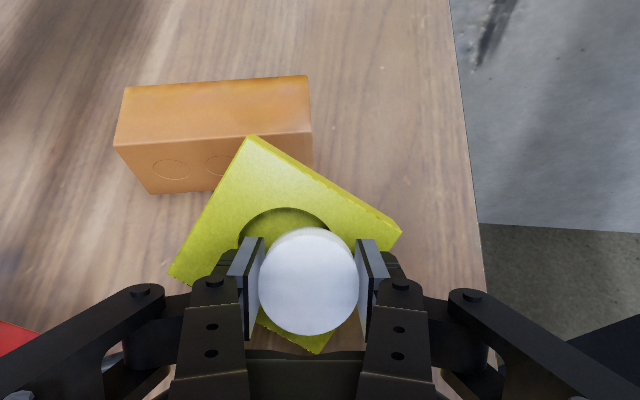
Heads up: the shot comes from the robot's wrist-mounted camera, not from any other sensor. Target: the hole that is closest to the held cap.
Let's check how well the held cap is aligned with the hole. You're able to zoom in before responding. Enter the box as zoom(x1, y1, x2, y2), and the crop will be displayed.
zoom(210, 150, 460, 400)
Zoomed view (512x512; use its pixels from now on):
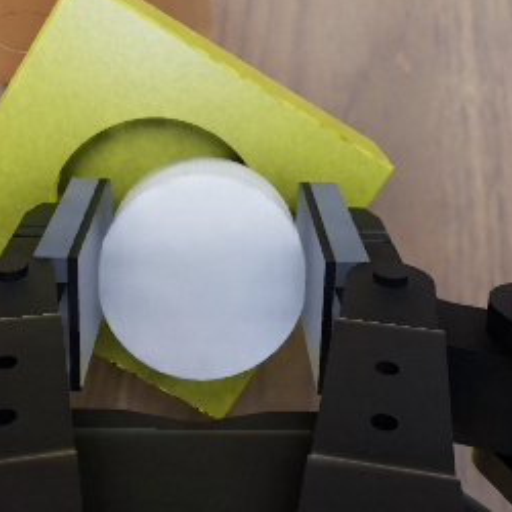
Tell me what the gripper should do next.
Swing the held cap's rear end 6° farther from the camera, pivoting on its leading end. Move the held cap 9.5 mm left and 3.5 mm closer to the camera. Then slide it straight in.
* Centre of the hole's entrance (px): [156, 222]
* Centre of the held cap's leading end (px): [203, 249]
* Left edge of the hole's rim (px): [46, 216]
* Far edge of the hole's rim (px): [150, 322]
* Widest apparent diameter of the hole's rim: 217 px
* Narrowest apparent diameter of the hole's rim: 204 px
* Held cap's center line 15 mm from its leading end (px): [202, 273]
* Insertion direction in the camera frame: [-0.03, -0.21, 0.98]
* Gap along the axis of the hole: 4.0 mm
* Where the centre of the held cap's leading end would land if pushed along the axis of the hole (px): [203, 242]
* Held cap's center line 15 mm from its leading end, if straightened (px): [203, 282]
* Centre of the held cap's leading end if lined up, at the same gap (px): [155, 230]
